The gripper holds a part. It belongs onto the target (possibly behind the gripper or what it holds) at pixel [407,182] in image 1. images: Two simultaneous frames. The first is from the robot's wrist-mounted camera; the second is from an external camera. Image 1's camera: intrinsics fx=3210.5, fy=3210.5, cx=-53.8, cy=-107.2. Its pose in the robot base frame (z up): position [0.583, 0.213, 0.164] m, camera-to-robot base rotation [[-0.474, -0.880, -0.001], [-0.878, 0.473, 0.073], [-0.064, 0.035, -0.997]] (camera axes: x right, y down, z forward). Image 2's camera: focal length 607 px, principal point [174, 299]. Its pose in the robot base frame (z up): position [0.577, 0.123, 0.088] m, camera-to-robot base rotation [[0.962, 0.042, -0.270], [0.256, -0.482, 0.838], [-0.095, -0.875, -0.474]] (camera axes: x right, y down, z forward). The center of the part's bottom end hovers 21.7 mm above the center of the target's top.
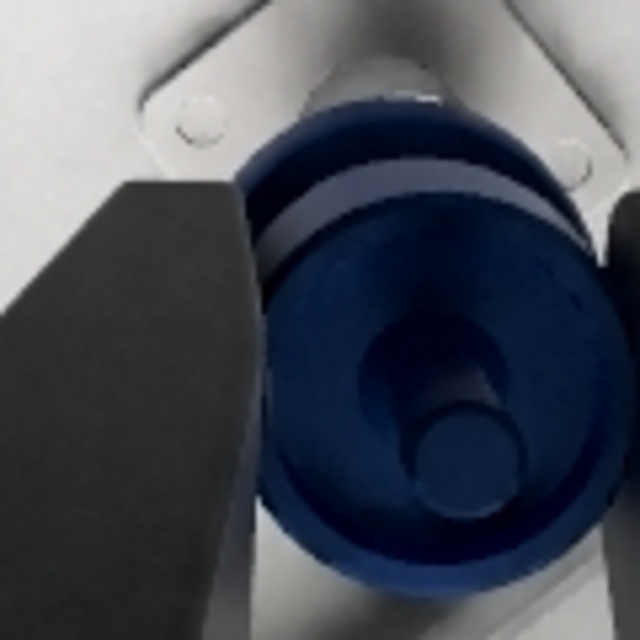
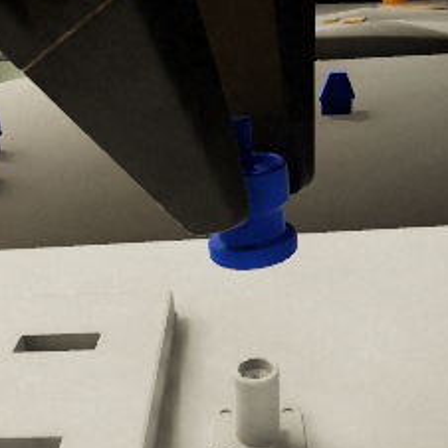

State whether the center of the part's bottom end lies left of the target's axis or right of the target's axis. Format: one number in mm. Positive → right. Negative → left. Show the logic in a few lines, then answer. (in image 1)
Leading end at [391, 290], target at [407, 182]
Gap along the axis ≈ 21.7 mm
Pushed straight on, it lands at [354, 211]
Its miss has a component of 53.0 px left
Scale that way ≈ 23.21 px/mm
Offset = 53.0 / 23.21 = 2.3 mm
Answer: -2.3

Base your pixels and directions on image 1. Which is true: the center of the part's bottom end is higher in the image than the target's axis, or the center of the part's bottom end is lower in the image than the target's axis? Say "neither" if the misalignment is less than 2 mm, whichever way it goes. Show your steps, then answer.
Leading end at [391, 290], target at [407, 182]
Gap along the axis ≈ 21.7 mm
Pushed straight on, it lands at [354, 211]
Its miss has a component of 29.3 px down in the image
Scale that way ≈ 22.96 px/mm
Offset = 29.3 / 22.96 = 1.3 mm
Answer: neither

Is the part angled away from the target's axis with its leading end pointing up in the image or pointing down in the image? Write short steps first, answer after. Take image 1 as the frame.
Leading end at [391, 290]
20 mm back along its center line: [458, 442]
If it were straight, that would be at [440, 394]
The difference has a component of 48.5 px down in the image
At about 32.62 px/mm, that's 48.5 / 32.62 = 1.5 mm
Its back end leans asin(1.5 / 20) = 4° that way, so its leading end points up in the image
Answer: Up
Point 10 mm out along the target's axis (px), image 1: [427, 213]
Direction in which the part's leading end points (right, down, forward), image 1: [0.04, -0.11, 0.99]
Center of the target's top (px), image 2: [255, 368]
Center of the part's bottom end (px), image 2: [253, 252]
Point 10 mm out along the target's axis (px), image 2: [253, 321]
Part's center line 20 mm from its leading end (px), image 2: [239, 132]
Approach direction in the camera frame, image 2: [0.09, 0.88, 0.47]
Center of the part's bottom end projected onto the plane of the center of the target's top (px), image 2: [257, 360]

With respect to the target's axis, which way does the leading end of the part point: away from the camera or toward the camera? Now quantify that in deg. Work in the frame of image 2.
Toward, 1°

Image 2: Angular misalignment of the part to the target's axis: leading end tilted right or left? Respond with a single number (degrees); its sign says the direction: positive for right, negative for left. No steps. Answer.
+4

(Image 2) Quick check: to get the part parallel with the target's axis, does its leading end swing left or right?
Left
